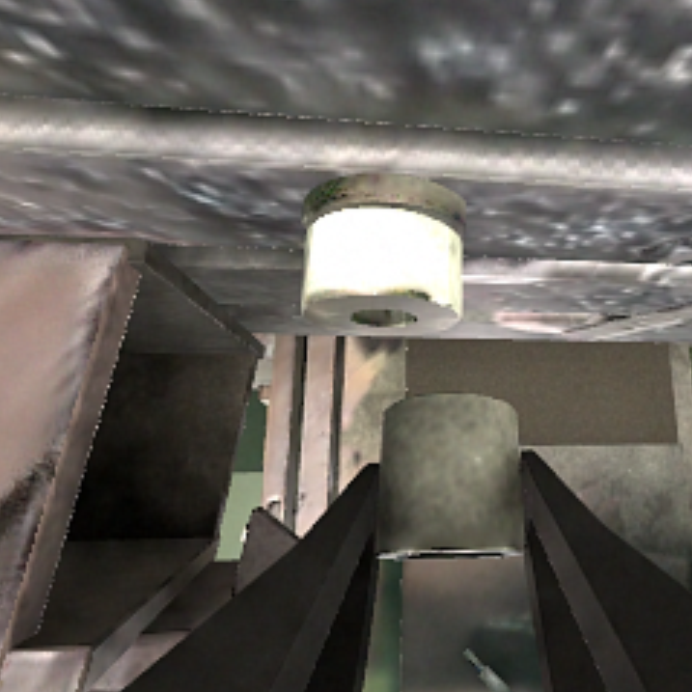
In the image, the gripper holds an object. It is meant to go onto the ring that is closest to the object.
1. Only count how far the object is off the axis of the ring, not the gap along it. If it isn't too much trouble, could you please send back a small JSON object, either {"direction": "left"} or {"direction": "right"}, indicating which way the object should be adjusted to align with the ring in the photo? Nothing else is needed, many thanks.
{"direction": "left"}
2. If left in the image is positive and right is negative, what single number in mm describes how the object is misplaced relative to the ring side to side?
-17.3 mm
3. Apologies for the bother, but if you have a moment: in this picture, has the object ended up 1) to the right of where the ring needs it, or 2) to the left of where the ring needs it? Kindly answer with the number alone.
1
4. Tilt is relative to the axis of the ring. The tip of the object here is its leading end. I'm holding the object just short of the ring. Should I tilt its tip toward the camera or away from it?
Toward the camera.
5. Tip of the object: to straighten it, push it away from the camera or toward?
Toward
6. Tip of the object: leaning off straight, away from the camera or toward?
Away
